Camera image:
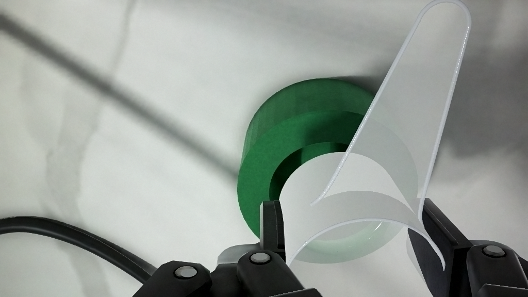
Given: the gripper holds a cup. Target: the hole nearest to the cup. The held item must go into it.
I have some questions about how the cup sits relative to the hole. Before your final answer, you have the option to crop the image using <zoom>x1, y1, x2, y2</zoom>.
<zoom>200, 17, 480, 297</zoom>
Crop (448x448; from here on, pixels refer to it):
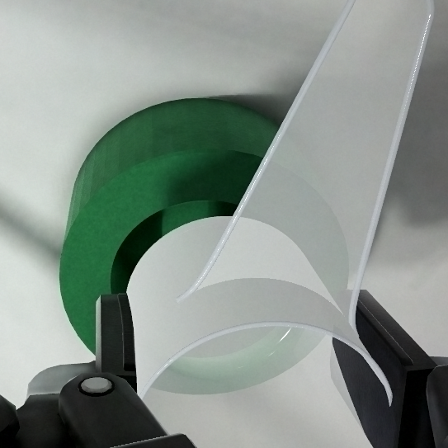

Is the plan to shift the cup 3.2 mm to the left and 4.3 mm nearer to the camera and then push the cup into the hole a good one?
No. That move goes the wrong way. Swing the cup's rear end 4 degrees to the left, pivoting on its leading end. Move the cup 3.2 mm to the left and 4.3 mm further from the camera. Then guide it straight in.

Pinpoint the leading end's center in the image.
[217, 295]

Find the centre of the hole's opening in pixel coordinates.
[202, 283]

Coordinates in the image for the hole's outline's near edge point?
[189, 201]

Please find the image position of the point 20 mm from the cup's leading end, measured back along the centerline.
[233, 344]

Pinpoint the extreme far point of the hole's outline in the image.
[214, 356]

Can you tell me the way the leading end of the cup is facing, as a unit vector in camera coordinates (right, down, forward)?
[-0.03, -0.42, 0.91]

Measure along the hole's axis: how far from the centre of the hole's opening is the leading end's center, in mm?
13.2 mm

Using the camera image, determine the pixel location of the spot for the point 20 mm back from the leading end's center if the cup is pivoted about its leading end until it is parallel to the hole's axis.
[226, 347]

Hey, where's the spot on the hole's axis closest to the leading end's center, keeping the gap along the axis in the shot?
[206, 312]

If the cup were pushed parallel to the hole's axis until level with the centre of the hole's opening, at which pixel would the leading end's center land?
[213, 266]
